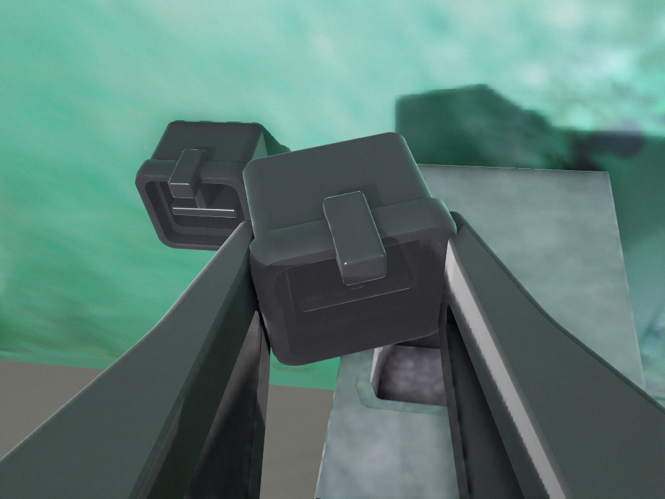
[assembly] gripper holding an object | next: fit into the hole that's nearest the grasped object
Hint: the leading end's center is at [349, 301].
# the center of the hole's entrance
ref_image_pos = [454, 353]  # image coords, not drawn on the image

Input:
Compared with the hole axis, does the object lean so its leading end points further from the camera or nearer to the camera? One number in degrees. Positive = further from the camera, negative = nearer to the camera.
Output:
1
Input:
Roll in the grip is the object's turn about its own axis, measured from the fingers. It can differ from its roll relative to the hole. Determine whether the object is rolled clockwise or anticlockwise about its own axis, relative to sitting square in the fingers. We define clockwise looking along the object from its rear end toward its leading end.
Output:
Anticlockwise
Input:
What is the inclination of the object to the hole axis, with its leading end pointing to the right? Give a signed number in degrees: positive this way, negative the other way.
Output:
-1
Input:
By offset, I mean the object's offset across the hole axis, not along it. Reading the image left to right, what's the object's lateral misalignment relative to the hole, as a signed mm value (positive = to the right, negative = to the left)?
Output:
-20.3 mm
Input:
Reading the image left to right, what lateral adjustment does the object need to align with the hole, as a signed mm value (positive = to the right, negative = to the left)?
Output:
+20.3 mm
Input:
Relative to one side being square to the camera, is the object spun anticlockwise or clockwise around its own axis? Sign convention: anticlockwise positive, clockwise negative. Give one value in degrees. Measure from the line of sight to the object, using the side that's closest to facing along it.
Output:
9
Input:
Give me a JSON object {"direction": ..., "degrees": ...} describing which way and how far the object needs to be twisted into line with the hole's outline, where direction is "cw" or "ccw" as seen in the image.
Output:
{"direction": "cw", "degrees": 22}
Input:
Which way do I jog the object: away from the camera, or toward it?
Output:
away
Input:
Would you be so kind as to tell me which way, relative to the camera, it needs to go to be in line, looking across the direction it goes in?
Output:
Away from the camera
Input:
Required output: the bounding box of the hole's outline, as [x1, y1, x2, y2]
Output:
[370, 301, 538, 413]
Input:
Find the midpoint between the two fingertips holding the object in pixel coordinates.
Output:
[351, 242]
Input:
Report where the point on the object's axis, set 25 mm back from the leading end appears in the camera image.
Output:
[340, 204]
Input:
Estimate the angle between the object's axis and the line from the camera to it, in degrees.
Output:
36°
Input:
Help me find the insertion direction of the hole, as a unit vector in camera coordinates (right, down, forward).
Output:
[0.09, 0.66, 0.74]
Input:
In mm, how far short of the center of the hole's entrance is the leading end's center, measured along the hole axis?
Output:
21.8 mm
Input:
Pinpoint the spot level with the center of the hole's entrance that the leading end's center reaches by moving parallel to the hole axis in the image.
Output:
[356, 364]
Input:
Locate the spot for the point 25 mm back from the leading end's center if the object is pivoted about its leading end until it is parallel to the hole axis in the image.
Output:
[337, 202]
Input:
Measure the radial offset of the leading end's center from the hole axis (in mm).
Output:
20.5 mm
